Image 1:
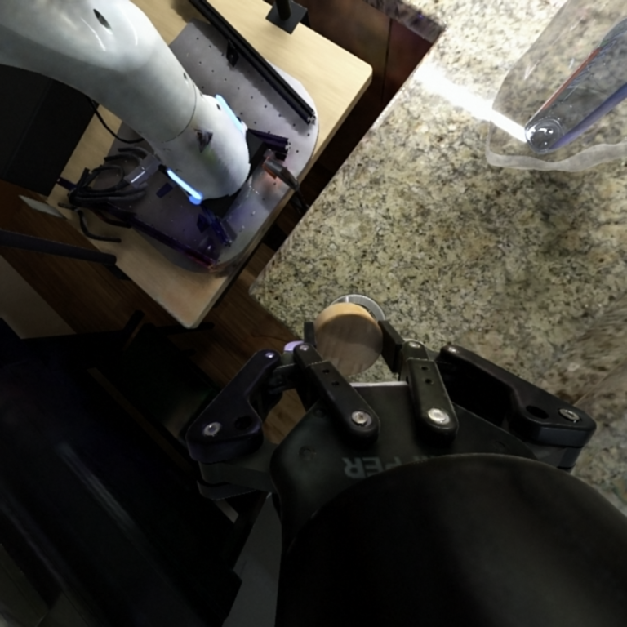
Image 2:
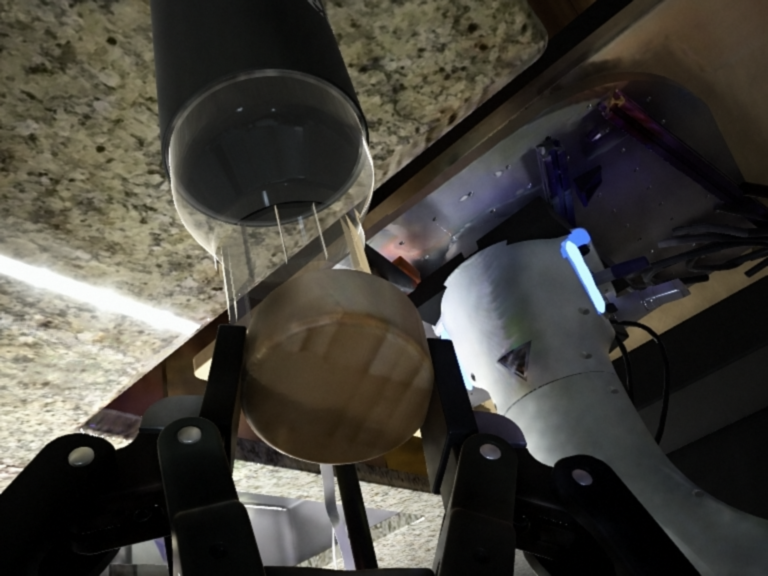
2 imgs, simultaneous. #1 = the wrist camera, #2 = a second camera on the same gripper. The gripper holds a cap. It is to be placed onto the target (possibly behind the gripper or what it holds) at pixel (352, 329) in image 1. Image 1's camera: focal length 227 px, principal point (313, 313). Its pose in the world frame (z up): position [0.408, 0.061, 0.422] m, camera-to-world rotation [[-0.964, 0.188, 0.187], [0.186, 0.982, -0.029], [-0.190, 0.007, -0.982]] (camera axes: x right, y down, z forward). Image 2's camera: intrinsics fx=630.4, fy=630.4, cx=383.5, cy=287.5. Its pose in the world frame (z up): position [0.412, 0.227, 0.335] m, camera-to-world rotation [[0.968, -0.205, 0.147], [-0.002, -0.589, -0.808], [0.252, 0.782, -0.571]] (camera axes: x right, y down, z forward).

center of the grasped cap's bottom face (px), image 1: (343, 332)
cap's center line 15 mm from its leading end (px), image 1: (346, 341)
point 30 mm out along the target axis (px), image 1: (351, 332)
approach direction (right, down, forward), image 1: [0.19, -0.01, 0.98]
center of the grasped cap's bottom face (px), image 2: (337, 343)
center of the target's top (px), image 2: (303, 304)
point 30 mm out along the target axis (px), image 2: (323, 395)
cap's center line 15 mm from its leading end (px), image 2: (338, 378)
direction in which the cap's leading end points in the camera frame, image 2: [-0.08, -0.54, 0.84]
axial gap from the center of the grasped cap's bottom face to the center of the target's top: 15.3 mm
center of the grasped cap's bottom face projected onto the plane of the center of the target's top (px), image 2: (326, 300)
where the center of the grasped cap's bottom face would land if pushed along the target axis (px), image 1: (344, 330)

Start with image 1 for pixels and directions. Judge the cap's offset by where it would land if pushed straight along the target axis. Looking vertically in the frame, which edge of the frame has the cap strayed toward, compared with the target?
The bottom edge

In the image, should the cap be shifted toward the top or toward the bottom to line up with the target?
Toward the top

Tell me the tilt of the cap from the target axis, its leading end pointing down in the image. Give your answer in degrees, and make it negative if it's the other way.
-19.1

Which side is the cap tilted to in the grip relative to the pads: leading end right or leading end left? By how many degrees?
right, 0.1°

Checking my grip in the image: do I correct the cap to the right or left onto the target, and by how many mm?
Right, 6.7 mm

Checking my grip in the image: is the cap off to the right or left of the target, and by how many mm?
Left, 6.7 mm

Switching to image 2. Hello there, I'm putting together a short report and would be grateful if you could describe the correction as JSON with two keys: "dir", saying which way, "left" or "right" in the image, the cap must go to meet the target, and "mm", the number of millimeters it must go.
{"dir": "left", "mm": 6.9}

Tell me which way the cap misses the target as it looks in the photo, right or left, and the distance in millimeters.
Right, 6.9 millimeters
